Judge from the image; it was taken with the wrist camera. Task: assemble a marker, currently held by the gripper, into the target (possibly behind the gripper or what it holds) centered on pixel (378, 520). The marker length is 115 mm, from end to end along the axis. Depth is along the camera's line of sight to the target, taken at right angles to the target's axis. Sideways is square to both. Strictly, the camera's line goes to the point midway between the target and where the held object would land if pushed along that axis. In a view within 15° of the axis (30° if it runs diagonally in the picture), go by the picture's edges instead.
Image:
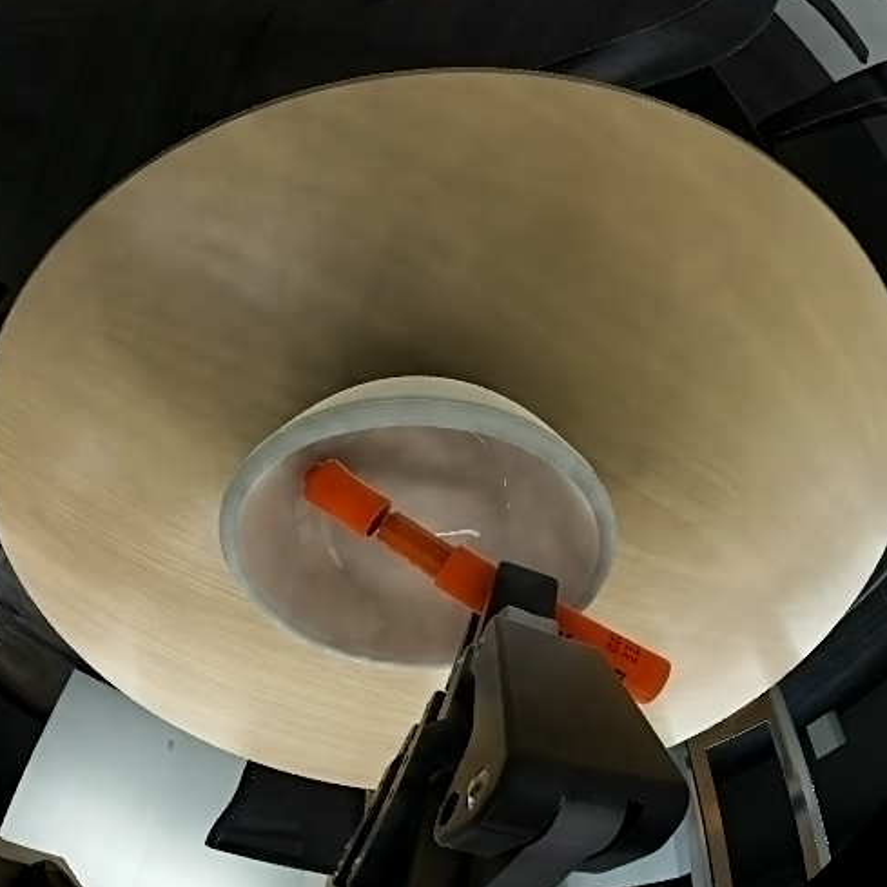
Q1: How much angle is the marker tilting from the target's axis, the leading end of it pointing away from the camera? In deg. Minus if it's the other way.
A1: 7

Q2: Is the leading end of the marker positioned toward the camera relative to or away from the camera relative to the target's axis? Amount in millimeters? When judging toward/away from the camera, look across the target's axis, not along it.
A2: Hard to tell from this view: somewhere between 3 mm toward and 10 mm away. I'd look again from closer, or from another side.
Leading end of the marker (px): (387, 526)
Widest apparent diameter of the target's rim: 40 px
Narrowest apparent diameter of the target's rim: 9 px
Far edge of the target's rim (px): (382, 522)
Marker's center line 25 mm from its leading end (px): (443, 562)
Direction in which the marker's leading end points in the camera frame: [-0.79, -0.43, 0.44]
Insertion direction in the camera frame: [-0.82, -0.47, 0.32]
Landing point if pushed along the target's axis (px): (380, 521)
